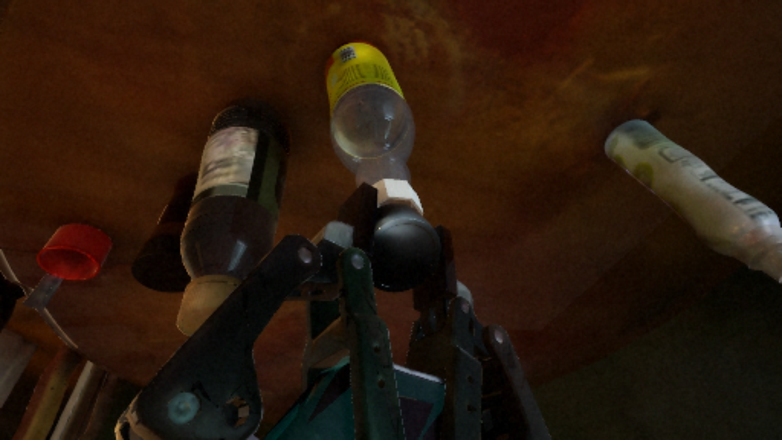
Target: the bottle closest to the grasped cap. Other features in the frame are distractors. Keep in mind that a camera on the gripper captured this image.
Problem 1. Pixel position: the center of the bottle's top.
[393, 219]

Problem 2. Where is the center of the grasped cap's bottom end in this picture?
[391, 238]

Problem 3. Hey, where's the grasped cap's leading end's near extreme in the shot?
[380, 205]

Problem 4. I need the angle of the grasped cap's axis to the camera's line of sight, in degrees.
32 degrees

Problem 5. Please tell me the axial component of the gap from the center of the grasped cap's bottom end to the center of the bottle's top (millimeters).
11 mm

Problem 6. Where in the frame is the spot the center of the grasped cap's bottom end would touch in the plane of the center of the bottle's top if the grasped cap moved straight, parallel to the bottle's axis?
[387, 222]

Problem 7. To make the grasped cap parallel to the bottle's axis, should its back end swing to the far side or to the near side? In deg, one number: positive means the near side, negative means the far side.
-16

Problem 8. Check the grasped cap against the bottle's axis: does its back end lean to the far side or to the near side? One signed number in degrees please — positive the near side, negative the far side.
16

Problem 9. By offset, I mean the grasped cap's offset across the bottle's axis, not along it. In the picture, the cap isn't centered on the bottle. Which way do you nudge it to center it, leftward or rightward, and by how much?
Rightward, 3 mm

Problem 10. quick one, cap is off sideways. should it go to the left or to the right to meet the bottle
to the right

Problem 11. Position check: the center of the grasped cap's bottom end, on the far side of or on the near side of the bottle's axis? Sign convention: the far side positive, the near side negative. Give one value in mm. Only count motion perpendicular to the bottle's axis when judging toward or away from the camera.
1

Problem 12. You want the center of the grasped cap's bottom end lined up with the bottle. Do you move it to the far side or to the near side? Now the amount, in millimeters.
near side, 1 mm
